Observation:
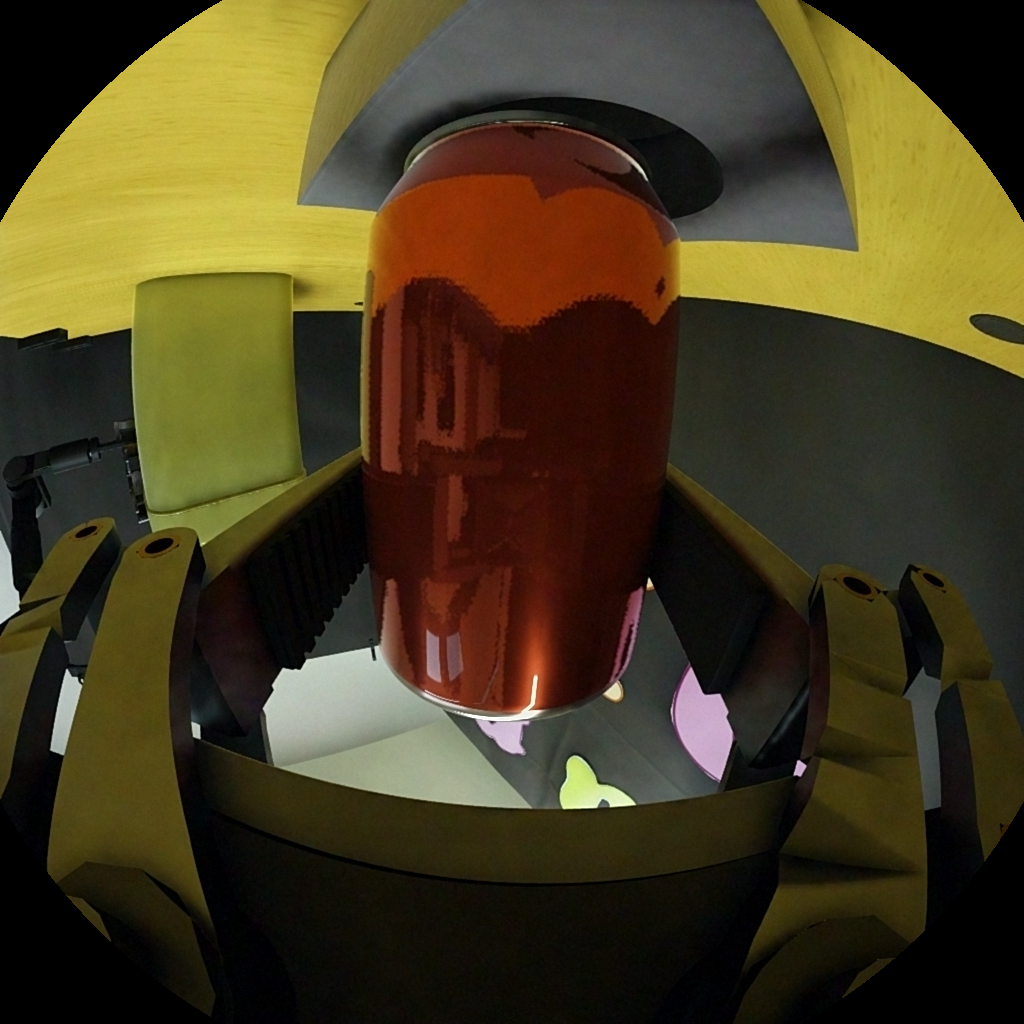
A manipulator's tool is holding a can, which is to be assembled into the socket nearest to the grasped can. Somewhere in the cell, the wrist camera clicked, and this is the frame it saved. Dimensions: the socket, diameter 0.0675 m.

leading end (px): (528, 178)
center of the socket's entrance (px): (574, 177)
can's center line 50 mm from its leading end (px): (517, 392)
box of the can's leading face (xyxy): [405, 109, 651, 221]
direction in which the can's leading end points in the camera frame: [0.05, -0.95, -0.31]
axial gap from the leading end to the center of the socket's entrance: 3.0 mm
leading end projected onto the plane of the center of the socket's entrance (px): (528, 167)
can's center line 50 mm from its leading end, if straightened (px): (513, 391)
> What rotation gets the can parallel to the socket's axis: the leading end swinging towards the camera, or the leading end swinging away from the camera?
towards
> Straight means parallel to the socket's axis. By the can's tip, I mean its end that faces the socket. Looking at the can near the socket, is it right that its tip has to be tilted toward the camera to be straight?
Yes
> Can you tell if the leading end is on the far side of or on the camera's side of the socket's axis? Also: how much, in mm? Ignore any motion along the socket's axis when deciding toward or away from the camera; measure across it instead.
camera's side, 3.9 mm
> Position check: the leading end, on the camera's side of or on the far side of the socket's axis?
camera's side
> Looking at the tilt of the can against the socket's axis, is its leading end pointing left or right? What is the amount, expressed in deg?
left, 1 degree
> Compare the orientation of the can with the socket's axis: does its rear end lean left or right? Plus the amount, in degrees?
right, 1 degree
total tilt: 4 degrees
